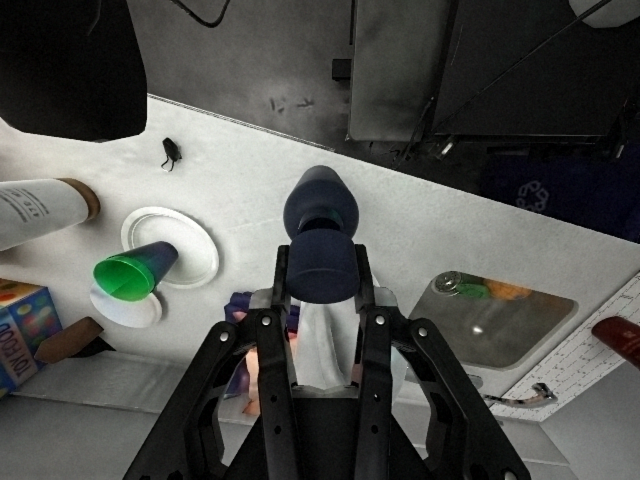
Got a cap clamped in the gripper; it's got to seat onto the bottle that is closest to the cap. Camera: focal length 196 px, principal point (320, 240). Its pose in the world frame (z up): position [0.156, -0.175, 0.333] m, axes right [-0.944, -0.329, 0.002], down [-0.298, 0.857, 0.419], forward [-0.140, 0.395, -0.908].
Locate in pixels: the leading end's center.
(322, 249)
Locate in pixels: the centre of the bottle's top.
(321, 238)
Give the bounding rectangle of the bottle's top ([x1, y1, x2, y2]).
[296, 214, 346, 260]
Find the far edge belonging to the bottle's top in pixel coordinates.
(322, 260)
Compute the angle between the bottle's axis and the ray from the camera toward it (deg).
24 degrees
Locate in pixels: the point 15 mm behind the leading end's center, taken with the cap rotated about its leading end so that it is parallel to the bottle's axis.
(322, 261)
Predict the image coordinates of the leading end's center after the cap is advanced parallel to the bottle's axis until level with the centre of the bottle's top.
(321, 238)
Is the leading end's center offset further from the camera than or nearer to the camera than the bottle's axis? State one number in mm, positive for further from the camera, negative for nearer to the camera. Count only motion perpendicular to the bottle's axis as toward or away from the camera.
0.1
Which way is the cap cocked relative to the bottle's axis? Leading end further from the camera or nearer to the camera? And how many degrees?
nearer, 25 degrees
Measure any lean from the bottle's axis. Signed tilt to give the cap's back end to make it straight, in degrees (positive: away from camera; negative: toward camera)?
-25°
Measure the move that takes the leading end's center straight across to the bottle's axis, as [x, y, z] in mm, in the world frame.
[0.4, 0.0, 0.0]
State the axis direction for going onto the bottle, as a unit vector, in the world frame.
[0.00, 0.00, -1.00]
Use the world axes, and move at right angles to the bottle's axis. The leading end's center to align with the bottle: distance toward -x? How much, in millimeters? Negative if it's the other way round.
-0.4
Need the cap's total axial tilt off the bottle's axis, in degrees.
25 degrees
